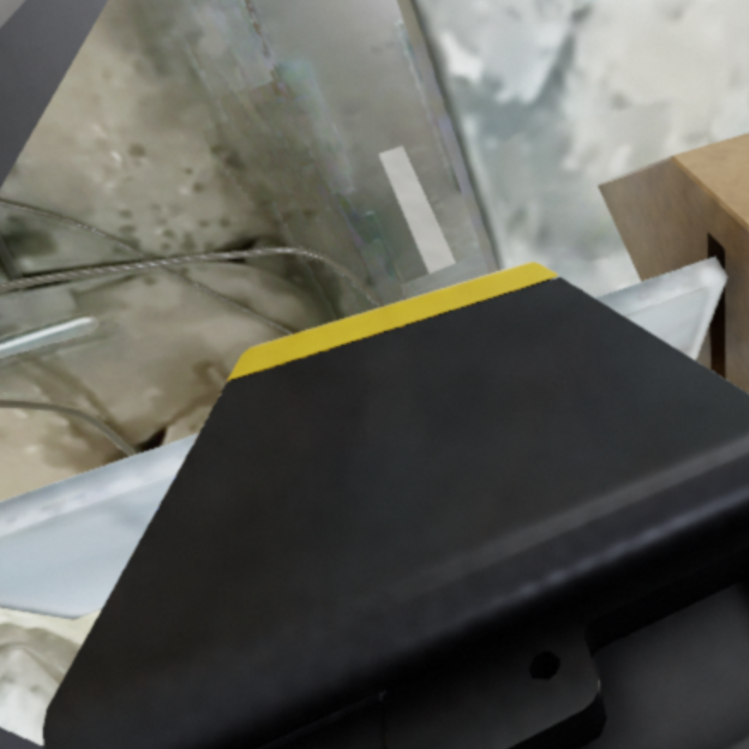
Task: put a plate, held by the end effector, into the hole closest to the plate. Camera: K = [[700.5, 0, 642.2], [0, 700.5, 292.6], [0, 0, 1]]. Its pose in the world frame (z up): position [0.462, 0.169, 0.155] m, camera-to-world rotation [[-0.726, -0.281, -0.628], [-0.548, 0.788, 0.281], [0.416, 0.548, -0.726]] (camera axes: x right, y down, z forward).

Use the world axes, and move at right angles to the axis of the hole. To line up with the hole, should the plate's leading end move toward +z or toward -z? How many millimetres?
+z, 3.3 mm
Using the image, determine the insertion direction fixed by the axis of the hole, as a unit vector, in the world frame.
[-0.74, -0.67, 0.00]
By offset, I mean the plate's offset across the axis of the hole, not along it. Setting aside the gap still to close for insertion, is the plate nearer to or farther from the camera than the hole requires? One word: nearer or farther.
farther
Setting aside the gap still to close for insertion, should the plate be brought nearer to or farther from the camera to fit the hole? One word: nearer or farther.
nearer
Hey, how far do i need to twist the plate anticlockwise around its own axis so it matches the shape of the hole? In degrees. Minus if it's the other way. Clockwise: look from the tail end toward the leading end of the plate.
22
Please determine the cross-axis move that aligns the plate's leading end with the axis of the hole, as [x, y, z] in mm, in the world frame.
[0.2, -0.2, 3.3]
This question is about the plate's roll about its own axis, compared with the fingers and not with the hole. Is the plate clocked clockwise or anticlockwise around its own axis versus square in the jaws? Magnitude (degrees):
Clockwise, 18 degrees
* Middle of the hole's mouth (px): (717, 328)
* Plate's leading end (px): (703, 321)
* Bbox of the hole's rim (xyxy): [707, 231, 726, 410]
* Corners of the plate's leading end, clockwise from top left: (715, 255), (728, 277), (694, 373), (684, 355)
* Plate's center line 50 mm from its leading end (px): (459, 412)
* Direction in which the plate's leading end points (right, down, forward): [0.91, -0.32, 0.28]
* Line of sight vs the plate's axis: 70 degrees
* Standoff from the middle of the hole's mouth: 1.3 mm
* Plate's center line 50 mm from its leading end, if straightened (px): (459, 413)
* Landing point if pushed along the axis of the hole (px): (709, 319)
